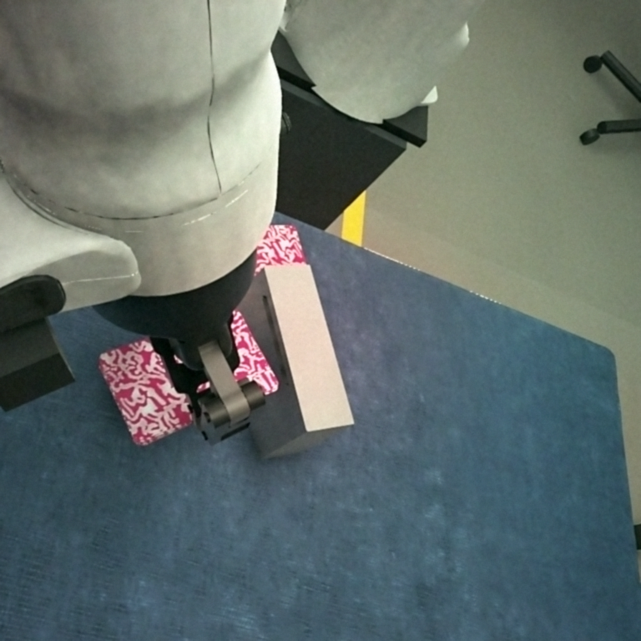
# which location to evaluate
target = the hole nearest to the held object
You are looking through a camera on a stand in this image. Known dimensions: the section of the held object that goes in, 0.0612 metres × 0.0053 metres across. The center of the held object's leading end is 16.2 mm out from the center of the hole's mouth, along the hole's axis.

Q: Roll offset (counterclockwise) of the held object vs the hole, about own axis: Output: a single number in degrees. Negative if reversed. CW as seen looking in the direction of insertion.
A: 11
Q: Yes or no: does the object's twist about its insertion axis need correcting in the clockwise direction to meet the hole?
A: Yes
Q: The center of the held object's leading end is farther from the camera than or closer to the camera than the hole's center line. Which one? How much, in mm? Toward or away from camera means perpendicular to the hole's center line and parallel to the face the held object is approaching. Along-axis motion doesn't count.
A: 7 mm closer
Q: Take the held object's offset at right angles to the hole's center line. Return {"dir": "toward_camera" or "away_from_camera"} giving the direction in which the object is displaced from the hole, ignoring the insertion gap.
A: {"dir": "toward_camera"}
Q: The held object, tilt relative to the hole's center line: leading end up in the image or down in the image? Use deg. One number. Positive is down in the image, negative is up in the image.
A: -15
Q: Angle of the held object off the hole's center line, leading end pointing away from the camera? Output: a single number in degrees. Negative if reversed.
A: -7
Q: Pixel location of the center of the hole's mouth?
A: (275, 339)
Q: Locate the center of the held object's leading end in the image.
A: (257, 346)
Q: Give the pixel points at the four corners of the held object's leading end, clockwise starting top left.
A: (237, 308), (280, 383), (278, 386), (236, 312)
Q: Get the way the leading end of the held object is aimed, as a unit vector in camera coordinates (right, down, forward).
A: [0.84, -0.33, 0.42]
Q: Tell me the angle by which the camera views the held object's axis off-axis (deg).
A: 70
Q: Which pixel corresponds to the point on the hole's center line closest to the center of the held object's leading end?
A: (252, 341)
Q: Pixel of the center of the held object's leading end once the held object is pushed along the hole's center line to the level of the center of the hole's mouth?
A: (281, 345)
